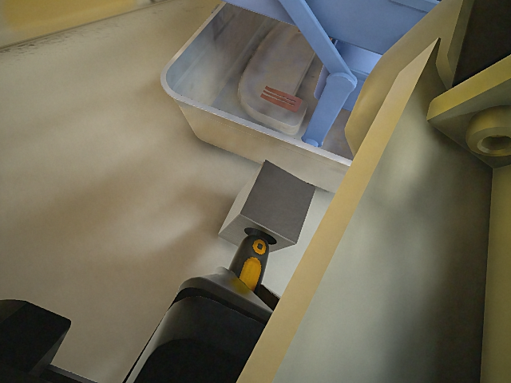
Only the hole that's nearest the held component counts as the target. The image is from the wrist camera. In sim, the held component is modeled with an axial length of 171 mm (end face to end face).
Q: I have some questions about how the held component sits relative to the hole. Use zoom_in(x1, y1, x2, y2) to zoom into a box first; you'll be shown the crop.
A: zoom_in(220, 200, 320, 300)
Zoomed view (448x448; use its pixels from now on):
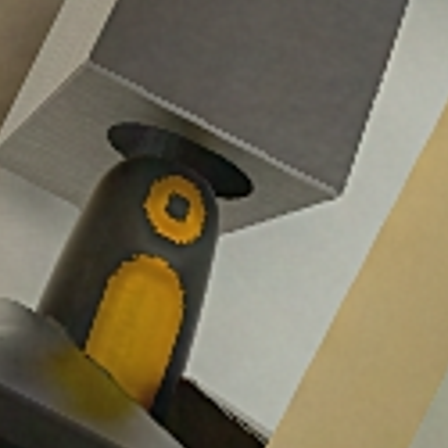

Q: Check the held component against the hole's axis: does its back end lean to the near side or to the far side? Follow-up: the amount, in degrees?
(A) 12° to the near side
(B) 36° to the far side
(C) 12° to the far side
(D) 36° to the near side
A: A

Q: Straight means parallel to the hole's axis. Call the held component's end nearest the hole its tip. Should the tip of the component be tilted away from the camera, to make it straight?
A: No

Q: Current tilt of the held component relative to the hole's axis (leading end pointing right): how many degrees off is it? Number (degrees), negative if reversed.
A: -3

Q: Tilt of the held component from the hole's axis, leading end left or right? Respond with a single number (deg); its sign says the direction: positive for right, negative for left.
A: -3

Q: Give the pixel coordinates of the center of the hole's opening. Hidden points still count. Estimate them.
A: (178, 162)

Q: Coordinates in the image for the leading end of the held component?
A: (167, 175)

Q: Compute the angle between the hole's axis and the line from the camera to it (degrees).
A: 73°

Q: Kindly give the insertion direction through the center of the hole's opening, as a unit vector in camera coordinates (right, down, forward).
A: [0.38, -0.82, 0.43]

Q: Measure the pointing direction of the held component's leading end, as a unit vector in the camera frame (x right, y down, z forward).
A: [0.30, -0.72, 0.62]

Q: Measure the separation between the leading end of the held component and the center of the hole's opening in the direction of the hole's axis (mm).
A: 1.9 mm

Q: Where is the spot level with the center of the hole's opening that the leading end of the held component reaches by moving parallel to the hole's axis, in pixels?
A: (173, 161)
